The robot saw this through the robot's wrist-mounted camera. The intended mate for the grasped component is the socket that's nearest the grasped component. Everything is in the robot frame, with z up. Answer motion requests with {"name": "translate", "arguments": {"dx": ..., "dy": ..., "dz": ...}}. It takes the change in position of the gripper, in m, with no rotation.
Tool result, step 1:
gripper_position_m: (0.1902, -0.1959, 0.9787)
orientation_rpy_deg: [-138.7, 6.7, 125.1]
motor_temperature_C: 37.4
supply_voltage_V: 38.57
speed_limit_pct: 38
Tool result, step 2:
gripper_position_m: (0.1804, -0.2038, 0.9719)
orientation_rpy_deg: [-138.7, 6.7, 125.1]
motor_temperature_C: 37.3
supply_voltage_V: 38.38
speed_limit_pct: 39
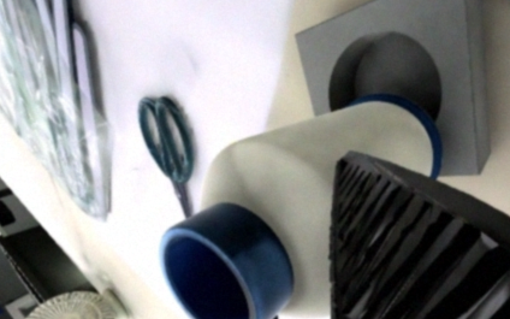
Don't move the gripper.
{"name": "translate", "arguments": {"dx": 0.0000, "dy": 0.0000, "dz": 0.0000}}

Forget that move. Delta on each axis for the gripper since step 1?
(-0.0098, -0.0079, -0.0068)

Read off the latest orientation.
[-138.7, 6.7, 125.1]

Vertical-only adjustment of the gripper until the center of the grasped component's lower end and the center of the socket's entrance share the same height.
{"name": "translate", "arguments": {"dx": 0.0000, "dy": 0.0000, "dz": -0.0088}}
